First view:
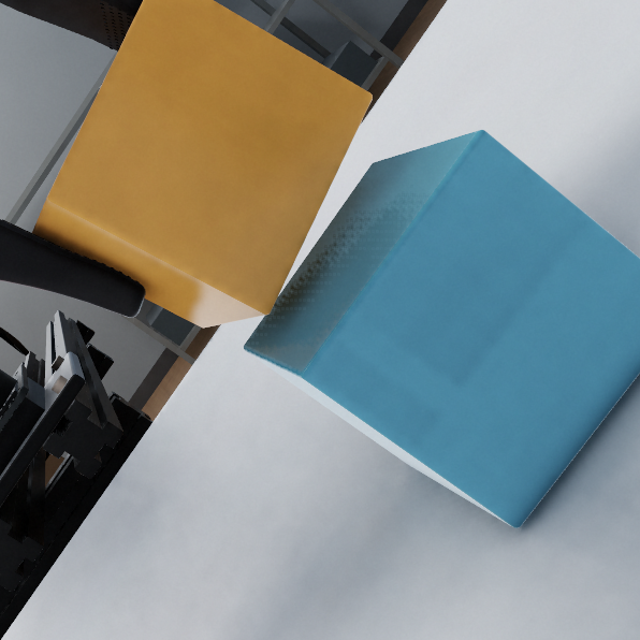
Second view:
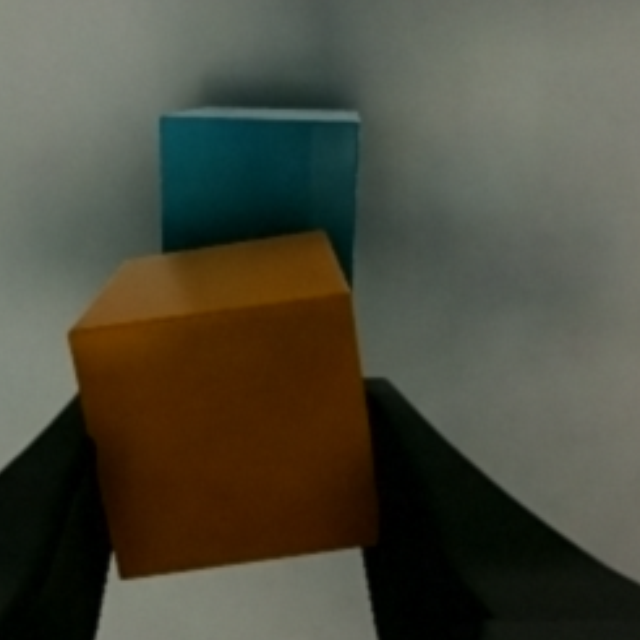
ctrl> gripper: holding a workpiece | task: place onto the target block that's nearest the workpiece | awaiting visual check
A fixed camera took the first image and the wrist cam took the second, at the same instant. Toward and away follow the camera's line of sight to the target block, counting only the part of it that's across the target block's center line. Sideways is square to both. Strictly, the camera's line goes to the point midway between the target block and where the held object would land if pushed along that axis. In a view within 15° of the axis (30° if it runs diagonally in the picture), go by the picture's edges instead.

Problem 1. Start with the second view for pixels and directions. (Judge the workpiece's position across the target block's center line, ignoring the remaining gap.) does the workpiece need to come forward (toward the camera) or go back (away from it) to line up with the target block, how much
forward, 22.7 mm

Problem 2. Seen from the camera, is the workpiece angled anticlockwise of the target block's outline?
Yes

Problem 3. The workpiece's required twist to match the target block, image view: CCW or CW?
CW

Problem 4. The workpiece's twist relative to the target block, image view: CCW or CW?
CCW

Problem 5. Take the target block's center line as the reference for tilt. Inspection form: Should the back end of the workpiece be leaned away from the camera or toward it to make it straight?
The back end should be leaned 4° away from the camera.

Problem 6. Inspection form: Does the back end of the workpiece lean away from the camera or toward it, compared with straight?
The back end leans 4° toward the camera.

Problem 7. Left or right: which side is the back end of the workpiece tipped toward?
Right

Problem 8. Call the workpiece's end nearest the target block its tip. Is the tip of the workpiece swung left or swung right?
It's swung left.

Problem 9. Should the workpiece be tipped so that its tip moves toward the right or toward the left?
Its tip should move toward the right.

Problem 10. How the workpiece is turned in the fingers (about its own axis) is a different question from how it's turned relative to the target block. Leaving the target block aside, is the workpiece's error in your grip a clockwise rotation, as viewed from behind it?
No

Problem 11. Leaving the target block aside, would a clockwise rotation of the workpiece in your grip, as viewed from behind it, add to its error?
No

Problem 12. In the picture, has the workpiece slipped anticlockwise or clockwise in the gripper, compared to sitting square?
anticlockwise
